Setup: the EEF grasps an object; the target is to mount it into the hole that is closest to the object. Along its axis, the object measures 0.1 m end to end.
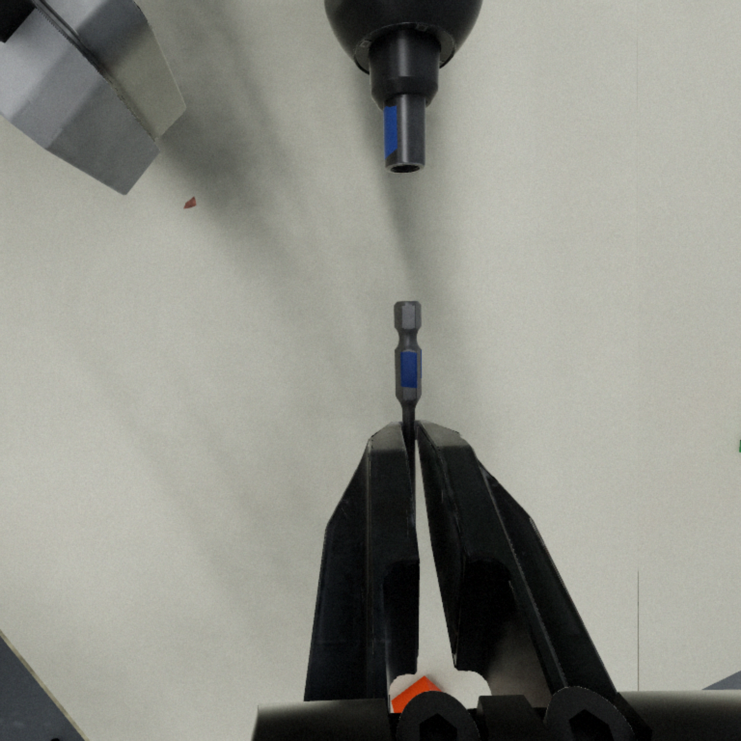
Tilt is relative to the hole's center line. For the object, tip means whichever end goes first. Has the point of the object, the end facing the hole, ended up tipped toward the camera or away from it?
Away from it
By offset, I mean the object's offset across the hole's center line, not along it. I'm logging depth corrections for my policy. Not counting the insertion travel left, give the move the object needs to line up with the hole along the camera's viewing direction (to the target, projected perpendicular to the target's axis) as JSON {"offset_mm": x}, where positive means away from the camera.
{"offset_mm": 6.1}
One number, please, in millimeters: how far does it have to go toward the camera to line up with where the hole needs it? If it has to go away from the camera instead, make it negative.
-6.1 mm
